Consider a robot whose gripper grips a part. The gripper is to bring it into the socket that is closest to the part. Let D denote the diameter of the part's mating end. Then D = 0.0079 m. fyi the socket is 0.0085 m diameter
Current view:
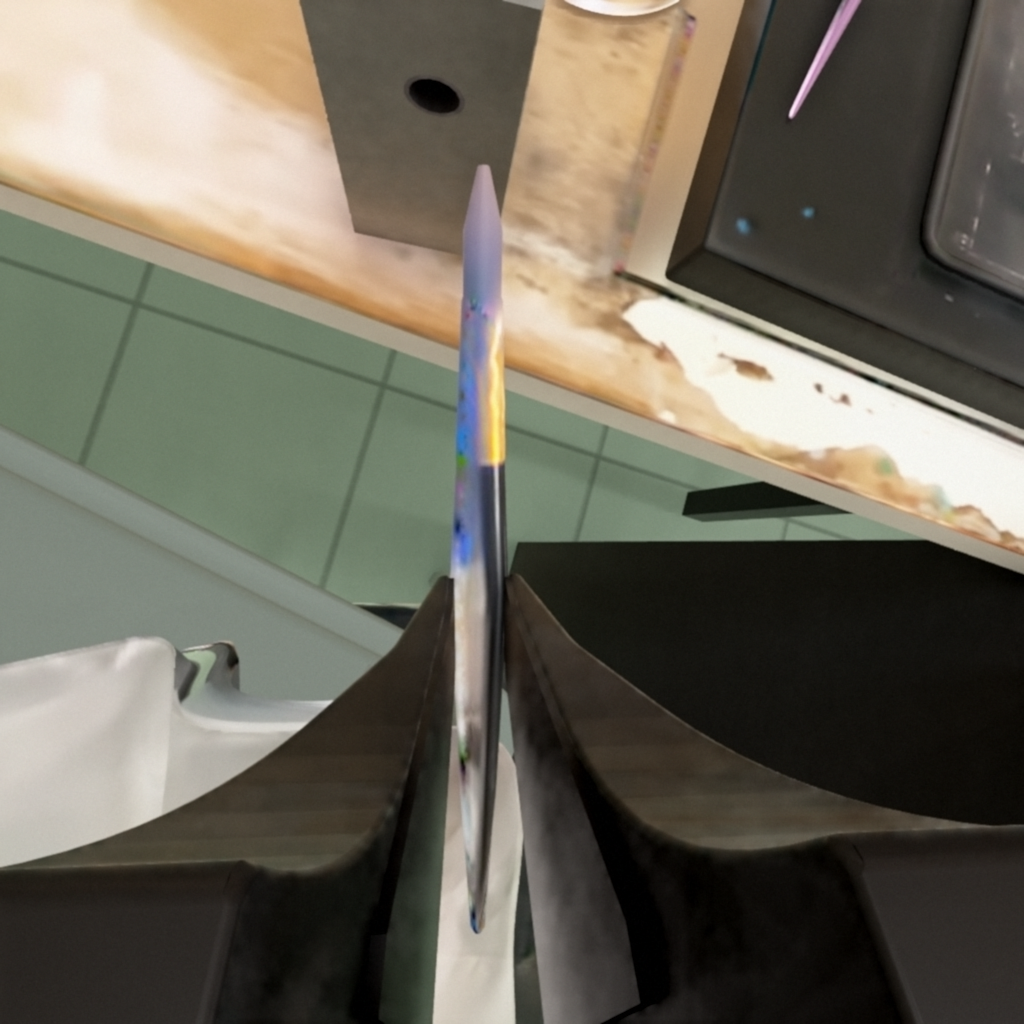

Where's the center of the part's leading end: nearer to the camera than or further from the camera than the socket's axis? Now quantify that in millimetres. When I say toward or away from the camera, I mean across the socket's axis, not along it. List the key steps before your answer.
Leading end at x=483, y=166, socket at x=434, y=96
Gap along the axis ≈ 8.6 mm
Pushed straight in, it lands at x=492, y=118
Its miss has a component of 5.3 px further from the camera
Scale that way ≈ 3.62 px/mm
Offset = 5.3 / 3.62 = 1.5 mm
Answer: Further, 1.5 mm

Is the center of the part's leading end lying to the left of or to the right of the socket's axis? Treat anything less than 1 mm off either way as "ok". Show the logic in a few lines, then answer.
Leading end at x=483, y=166, socket at x=434, y=96
Gap along the axis ≈ 8.6 mm
Pushed straight in, it lands at x=492, y=118
Its miss has a component of 61.3 px to the right
Scale that way ≈ 6.1 px/mm
Offset = 61.3 / 6.1 = 10.0 mm
Answer: Right

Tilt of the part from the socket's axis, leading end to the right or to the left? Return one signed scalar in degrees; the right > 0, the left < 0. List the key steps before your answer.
Leading end at x=483, y=166
50 mm back along its center line: x=480, y=462
If it were straight, that would be at x=429, y=456
The difference has a component of 56.5 px to the right
At about 5.84 px/mm, that's 56.5 / 5.84 = 9.7 mm
Its tail end leans asin(9.7 / 50) = 11° that way, so its leading end points to the left
Answer: -11

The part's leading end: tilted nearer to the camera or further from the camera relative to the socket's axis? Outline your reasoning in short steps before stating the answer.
If it were straight, the part would be seen about 61° from end-on
It's seen about 75° from end-on
Its tail end leans 75 - 61 = 14° further from the camera, so its leading end points nearer to the camera
Answer: Nearer

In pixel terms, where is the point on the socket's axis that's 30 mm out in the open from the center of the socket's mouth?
x=400, y=270

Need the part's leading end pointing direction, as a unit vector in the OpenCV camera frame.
[0.02, -0.98, -0.18]
